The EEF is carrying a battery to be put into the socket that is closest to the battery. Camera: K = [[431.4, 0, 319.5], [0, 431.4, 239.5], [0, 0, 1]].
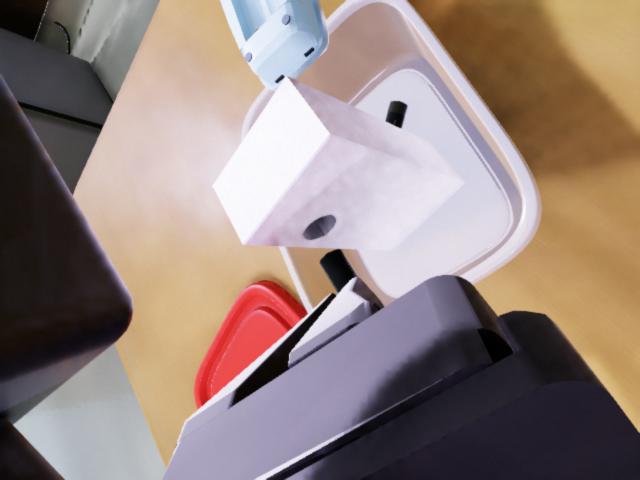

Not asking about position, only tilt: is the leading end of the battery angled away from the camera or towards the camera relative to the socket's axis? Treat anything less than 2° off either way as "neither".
towards

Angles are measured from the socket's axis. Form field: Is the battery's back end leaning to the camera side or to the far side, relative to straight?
The back end leans 8° to the far side.

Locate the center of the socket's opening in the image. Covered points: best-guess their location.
(319, 228)

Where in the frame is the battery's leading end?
(328, 253)

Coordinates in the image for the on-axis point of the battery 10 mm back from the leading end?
(341, 274)

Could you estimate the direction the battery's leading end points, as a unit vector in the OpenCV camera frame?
[-0.50, -0.80, 0.32]

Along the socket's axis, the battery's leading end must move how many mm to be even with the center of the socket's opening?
11 mm

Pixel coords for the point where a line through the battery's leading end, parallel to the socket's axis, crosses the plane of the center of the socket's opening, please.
(314, 231)

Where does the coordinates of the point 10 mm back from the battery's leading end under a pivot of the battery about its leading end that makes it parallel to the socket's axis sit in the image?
(340, 273)
